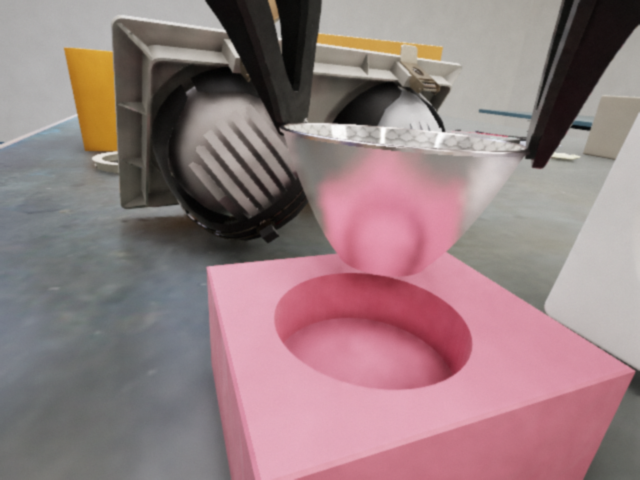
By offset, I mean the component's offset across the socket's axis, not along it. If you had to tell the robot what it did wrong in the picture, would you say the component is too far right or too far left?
I'd say it's too far right.
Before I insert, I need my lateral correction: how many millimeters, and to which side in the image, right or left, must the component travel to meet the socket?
0.7 mm, left
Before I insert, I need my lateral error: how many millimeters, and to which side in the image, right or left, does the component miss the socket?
0.7 mm, right
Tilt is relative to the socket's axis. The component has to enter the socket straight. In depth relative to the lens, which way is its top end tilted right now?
Away from the lens
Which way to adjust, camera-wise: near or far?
Near.
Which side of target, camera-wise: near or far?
Far.
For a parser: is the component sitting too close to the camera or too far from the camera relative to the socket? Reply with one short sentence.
It is too far from the camera.
